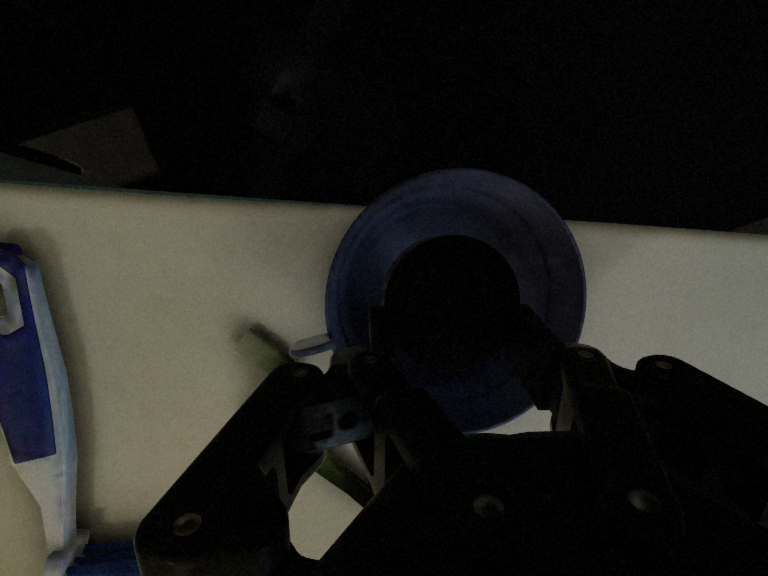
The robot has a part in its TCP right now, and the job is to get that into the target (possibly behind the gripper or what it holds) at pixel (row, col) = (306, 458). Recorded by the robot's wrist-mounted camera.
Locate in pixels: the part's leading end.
x=444, y=298
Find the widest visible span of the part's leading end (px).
127
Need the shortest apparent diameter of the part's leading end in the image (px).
123
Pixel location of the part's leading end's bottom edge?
x=443, y=360
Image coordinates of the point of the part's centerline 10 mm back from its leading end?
x=450, y=302
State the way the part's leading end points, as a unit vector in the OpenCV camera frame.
[-0.07, -0.12, 0.99]
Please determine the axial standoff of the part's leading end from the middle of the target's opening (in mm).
4
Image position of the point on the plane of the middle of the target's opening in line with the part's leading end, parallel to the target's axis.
x=442, y=296
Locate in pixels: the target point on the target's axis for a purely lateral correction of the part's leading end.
x=460, y=307
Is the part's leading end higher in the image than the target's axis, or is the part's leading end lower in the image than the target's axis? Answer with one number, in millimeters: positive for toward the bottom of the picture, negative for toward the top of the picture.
-4
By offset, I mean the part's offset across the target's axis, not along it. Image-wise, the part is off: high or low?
High
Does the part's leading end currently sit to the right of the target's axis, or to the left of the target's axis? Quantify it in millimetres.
6 mm left
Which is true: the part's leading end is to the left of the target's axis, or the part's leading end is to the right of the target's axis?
Left
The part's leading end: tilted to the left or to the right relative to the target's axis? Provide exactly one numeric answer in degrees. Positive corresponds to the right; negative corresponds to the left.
-1
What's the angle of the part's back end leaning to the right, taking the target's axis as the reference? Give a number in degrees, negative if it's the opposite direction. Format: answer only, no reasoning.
1
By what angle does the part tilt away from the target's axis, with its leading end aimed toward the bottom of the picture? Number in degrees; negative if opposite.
-1
